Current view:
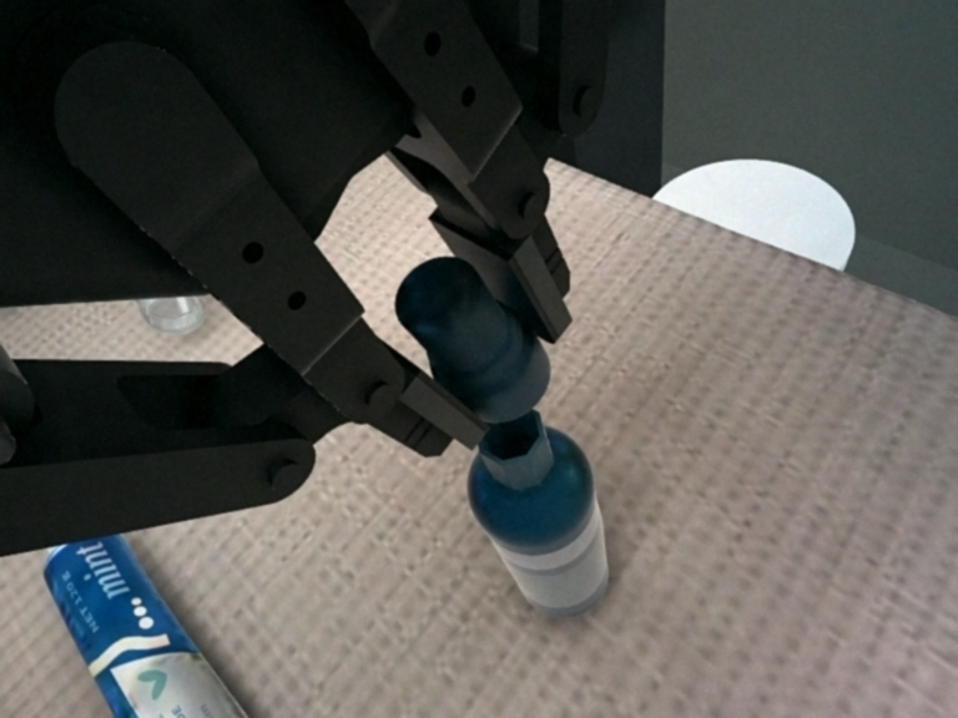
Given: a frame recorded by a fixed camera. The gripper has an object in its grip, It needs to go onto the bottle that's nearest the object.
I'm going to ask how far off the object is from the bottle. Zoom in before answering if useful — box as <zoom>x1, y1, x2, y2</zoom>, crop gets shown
<zoom>310, 220, 640, 550</zoom>
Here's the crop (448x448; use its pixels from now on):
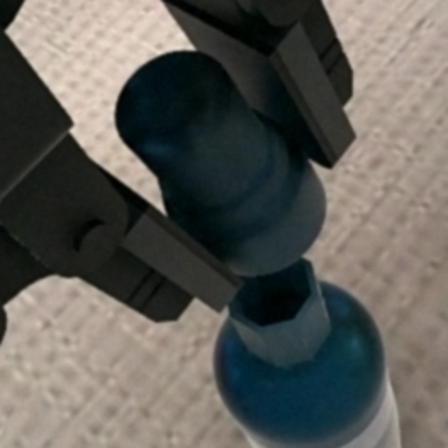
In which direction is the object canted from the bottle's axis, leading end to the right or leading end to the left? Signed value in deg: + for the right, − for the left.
11
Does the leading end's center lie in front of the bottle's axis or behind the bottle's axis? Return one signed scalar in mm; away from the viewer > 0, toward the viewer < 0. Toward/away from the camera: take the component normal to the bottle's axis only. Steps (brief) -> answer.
Leading end at (261,214), bottle at (271,288)
Gap along the axis ≈ 17.7 mm
Pushed straight on, it lands at (278,261)
Its miss has a component of 22.8 px away from the viewer
Scale that way ≈ 4.47 px/mm
Offset = 22.8 / 4.47 = 5.1 mm
Answer: 5.1
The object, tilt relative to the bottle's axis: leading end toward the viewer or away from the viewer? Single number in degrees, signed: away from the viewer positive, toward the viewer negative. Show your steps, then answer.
Leading end at (261,214)
30 mm back along its center line: (195,141)
If it were straight, that would be at (223,110)
The difference has a component of 15.3 px toward the viewer
At about 5.03 px/mm, that's 15.3 / 5.03 = 3.0 mm
Its back end leans asin(3.0 / 30) = 6° that way, so its leading end points away from the viewer
Answer: 6
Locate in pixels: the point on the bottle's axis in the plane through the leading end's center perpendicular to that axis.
(253,243)
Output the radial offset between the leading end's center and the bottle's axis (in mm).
6.0 mm
